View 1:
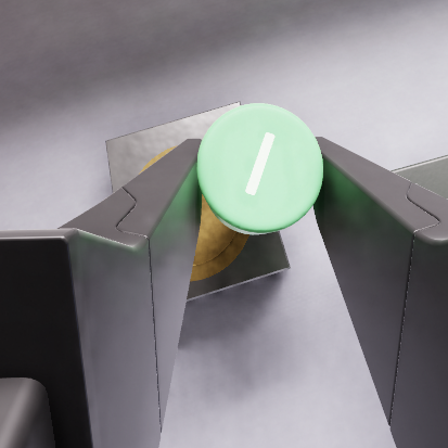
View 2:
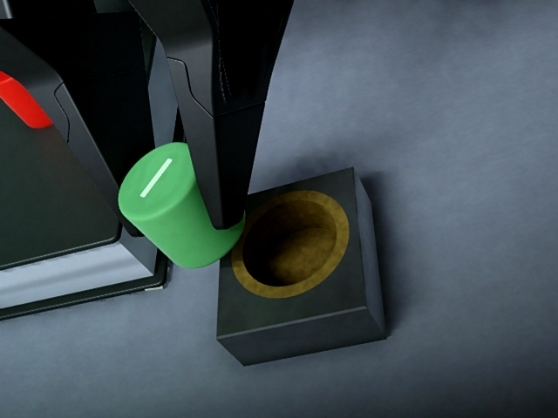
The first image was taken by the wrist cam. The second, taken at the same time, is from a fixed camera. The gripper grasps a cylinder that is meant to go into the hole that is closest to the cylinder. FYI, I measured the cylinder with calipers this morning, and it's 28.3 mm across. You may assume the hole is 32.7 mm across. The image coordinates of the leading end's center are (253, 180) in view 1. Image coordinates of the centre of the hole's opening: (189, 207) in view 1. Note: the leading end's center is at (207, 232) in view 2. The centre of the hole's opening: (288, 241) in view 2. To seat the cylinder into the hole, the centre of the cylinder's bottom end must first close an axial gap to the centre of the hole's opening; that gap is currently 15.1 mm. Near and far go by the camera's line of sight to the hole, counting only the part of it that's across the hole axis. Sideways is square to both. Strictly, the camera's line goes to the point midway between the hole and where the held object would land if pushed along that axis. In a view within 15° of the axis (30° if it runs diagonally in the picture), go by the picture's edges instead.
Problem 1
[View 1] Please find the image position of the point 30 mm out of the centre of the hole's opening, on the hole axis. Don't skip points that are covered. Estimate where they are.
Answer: (167, 195)
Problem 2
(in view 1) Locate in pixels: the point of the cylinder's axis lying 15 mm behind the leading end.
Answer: (256, 172)
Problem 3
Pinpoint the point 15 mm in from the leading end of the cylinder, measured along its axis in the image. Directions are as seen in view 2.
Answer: (181, 204)
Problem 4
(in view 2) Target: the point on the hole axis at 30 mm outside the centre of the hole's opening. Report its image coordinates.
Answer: (251, 188)
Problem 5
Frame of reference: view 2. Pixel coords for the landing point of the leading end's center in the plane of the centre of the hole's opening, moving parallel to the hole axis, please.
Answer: (228, 256)
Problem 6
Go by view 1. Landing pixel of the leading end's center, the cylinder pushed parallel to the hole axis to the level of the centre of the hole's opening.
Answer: (255, 187)
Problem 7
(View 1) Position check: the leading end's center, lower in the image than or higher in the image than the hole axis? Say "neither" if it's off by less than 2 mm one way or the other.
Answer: Higher
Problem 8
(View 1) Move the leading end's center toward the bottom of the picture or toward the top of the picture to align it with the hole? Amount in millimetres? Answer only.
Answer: Down, 6 mm
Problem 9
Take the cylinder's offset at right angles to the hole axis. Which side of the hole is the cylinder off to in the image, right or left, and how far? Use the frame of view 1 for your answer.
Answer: Right, 21 mm
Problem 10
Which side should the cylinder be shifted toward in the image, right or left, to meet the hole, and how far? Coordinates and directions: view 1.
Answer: Left, 21 mm
